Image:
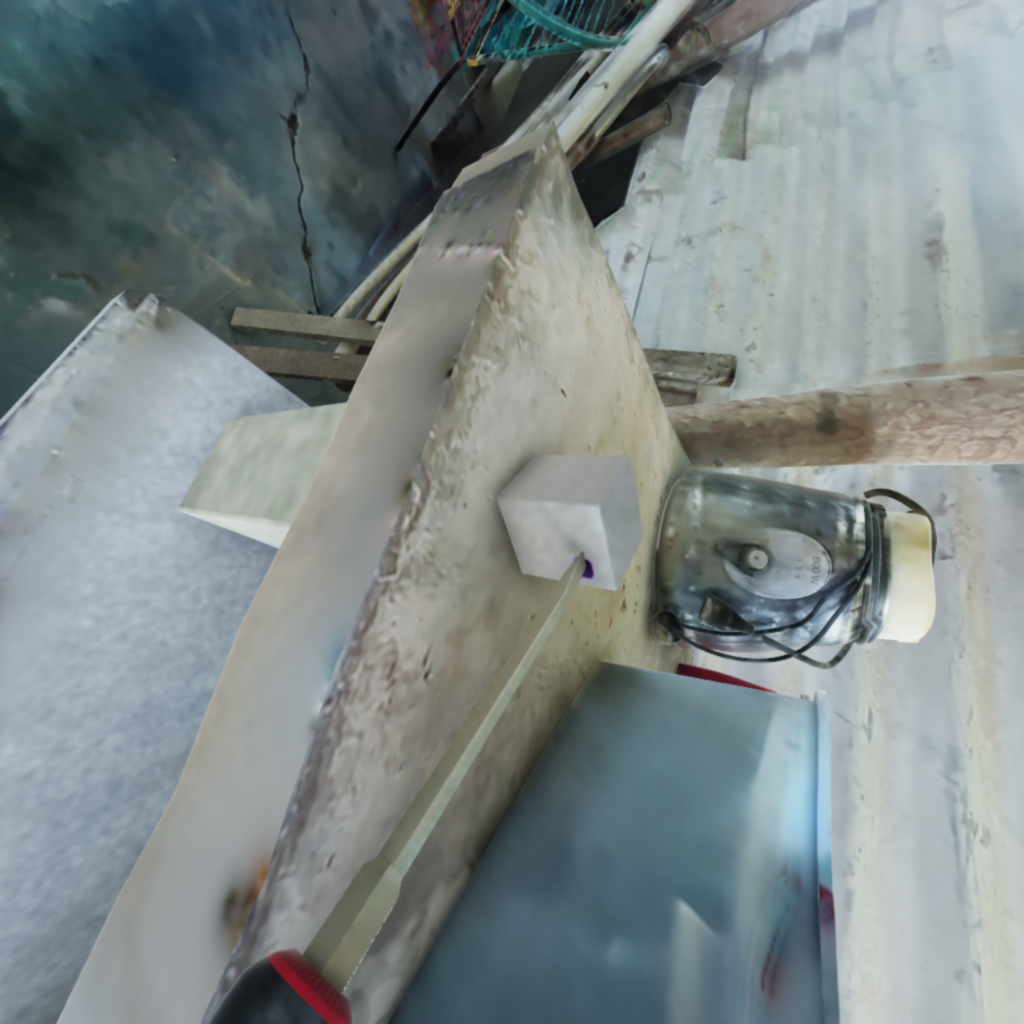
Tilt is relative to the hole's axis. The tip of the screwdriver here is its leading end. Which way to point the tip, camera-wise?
Toward the camera.
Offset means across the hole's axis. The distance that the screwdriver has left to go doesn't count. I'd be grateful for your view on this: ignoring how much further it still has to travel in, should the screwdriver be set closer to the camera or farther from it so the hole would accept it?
farther
